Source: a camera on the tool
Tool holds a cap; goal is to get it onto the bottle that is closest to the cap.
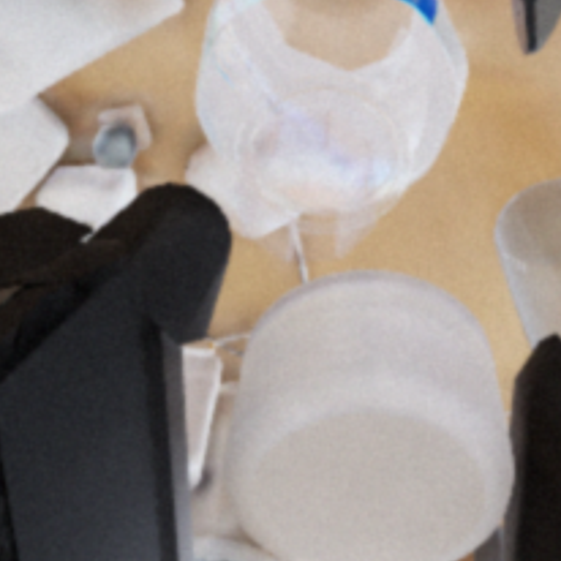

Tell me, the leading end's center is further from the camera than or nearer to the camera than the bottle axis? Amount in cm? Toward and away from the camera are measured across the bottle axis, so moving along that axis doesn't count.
nearer, 0.07 cm
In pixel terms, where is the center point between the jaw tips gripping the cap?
[366, 395]
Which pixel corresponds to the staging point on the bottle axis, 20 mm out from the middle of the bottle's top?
[296, 289]
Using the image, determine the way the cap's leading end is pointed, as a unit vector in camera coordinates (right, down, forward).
[0.02, -0.44, 0.90]
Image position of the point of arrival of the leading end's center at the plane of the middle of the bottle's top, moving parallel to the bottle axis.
[364, 207]
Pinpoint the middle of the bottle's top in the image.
[306, 208]
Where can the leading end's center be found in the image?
[367, 369]
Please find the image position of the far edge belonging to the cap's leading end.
[360, 456]
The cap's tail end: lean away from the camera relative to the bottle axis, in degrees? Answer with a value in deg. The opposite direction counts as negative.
-5
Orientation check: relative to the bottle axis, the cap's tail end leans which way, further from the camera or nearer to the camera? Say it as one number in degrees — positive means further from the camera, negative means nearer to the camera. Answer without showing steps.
-5
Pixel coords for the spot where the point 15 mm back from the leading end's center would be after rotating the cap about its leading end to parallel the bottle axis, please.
[369, 485]
